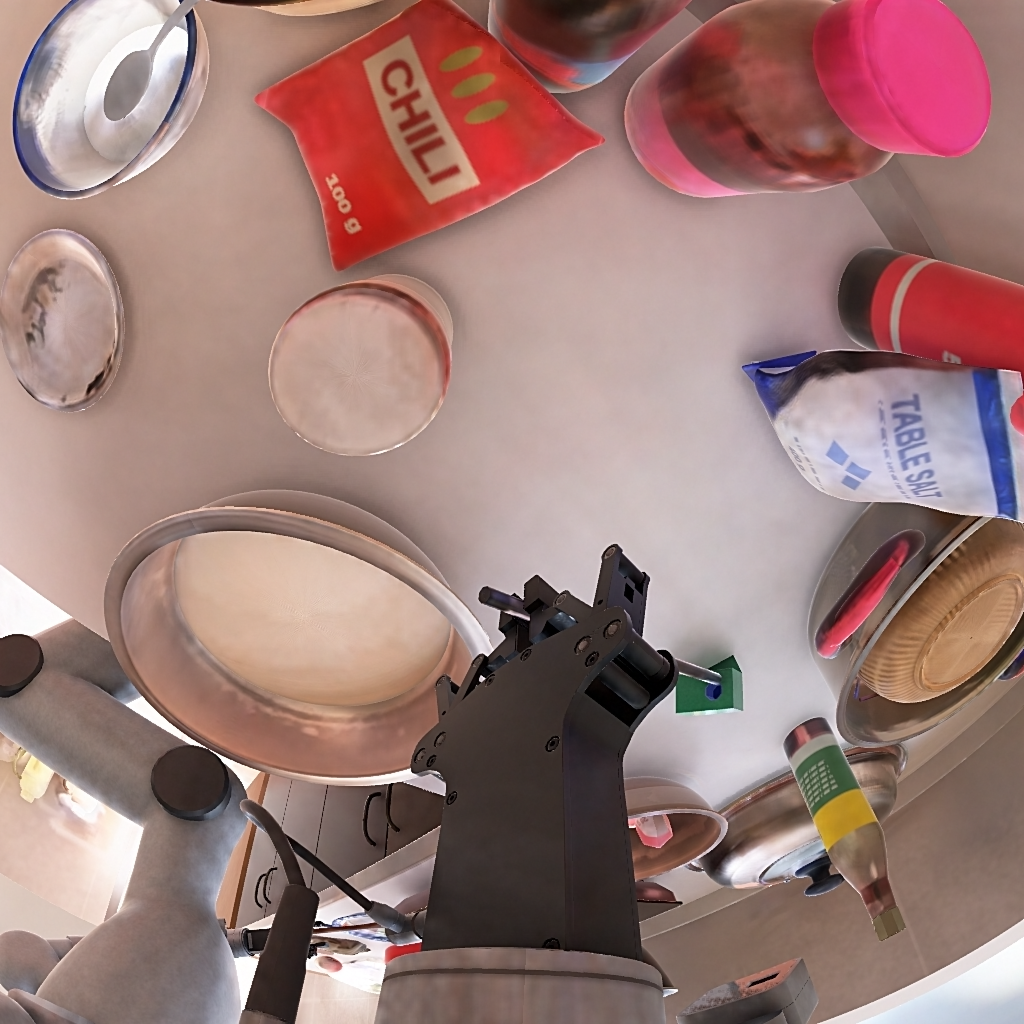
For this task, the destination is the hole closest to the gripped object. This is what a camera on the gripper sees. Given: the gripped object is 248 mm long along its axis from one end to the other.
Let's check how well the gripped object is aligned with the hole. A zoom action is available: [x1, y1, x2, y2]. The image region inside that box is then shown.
[670, 620, 770, 720]
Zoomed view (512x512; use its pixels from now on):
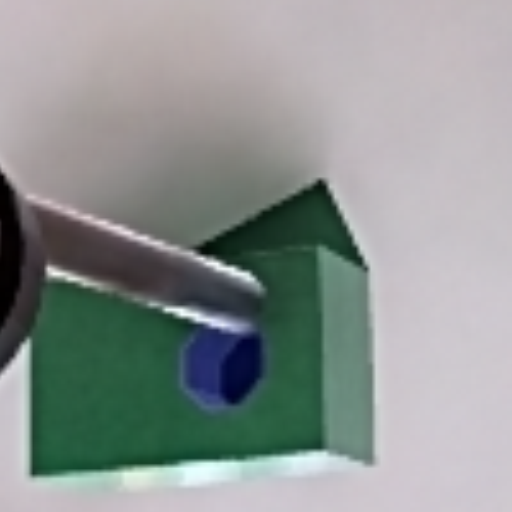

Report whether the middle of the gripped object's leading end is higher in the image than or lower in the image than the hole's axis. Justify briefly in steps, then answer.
Leading end at x=241, y=302, hole at x=224, y=362
Gap along the axis ≈ 0.4 mm
Pushed straight in, it lands at x=242, y=303
Its miss has a component of 61.6 px toward the top of the picture
Scale that way ≈ 7.04 px/mm
Offset = 61.6 / 7.04 = 8.8 mm
Answer: Higher

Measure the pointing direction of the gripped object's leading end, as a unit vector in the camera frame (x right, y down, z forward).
[0.64, 0.37, 0.67]
